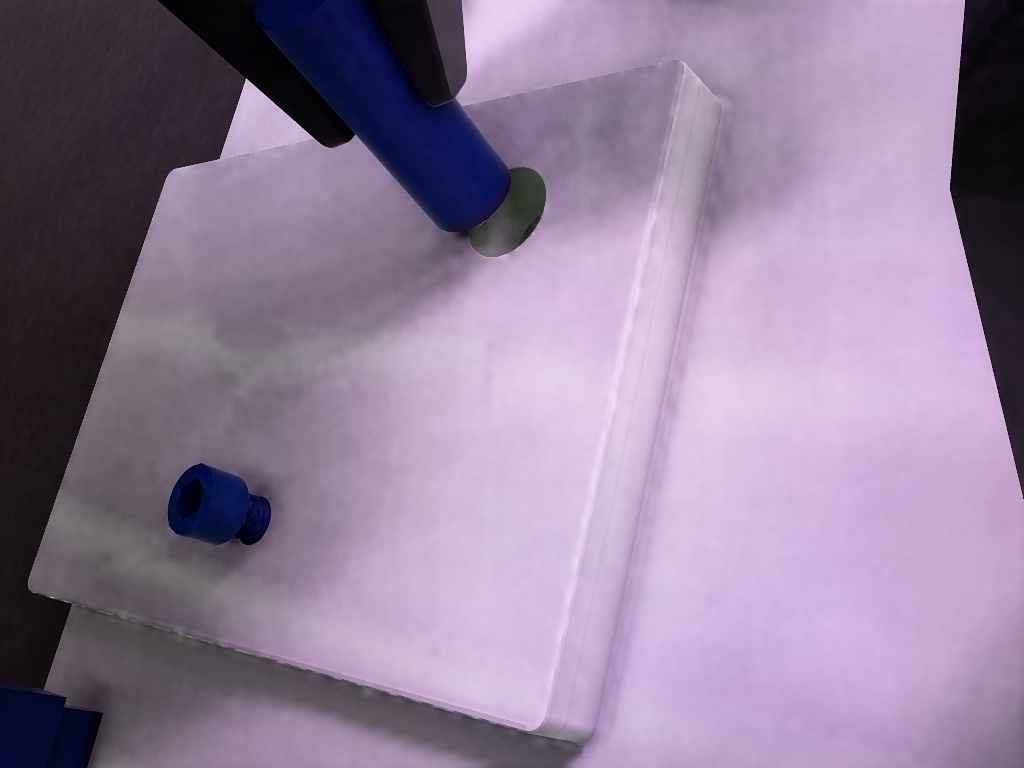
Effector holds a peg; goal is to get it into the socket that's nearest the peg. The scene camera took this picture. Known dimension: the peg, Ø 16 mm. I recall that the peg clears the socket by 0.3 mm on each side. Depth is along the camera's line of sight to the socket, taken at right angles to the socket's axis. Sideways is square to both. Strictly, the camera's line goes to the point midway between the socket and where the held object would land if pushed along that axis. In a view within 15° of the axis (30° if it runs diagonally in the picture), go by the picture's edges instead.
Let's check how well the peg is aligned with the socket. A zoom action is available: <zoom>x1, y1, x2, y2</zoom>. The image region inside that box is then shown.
<zoom>100, 0, 560, 460</zoom>
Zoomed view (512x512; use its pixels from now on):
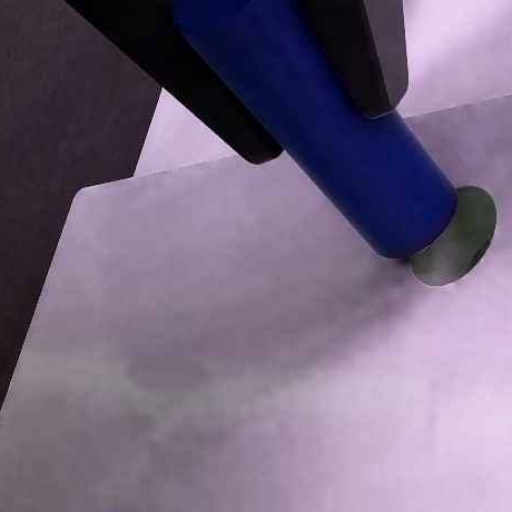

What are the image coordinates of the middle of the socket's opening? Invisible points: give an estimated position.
[451, 235]

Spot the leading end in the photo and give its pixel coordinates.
[413, 218]

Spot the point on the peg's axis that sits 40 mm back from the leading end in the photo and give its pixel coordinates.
[262, 33]

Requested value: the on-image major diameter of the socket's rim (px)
110 px

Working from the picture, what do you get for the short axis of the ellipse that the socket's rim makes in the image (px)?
71 px

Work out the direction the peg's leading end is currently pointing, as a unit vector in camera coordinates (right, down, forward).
[0.47, 0.48, 0.74]

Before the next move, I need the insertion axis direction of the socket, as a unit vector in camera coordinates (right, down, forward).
[0.61, 0.34, 0.71]

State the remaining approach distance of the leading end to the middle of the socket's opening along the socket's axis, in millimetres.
3 mm

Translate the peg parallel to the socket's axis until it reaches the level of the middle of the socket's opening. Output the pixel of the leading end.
[424, 225]

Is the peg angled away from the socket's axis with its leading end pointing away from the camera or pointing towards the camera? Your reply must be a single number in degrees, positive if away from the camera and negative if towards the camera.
1

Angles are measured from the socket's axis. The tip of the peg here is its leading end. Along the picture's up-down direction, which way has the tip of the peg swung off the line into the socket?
Downward

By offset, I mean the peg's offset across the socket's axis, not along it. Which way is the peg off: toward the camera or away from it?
Away from the camera, 7 mm.

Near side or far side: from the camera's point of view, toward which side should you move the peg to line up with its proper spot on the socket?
Near side

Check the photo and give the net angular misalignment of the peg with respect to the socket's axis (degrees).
12 degrees
